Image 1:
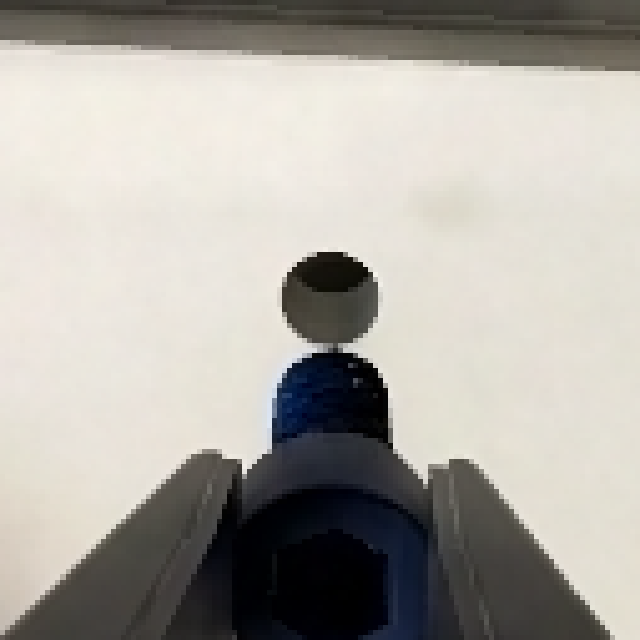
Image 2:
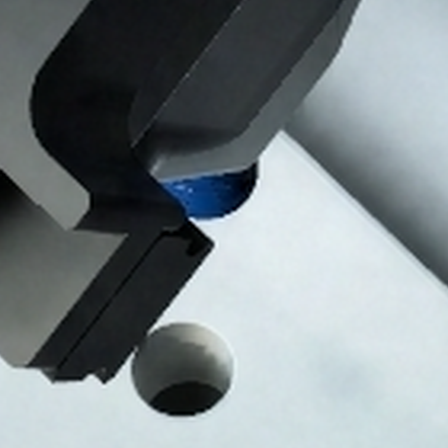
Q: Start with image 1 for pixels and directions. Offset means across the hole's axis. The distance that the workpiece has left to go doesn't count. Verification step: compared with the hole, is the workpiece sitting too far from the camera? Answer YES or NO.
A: NO
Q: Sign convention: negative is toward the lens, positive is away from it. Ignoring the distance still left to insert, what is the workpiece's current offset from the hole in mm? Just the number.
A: -4.4
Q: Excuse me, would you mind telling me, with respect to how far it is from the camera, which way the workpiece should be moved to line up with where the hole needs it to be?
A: Farther from the camera
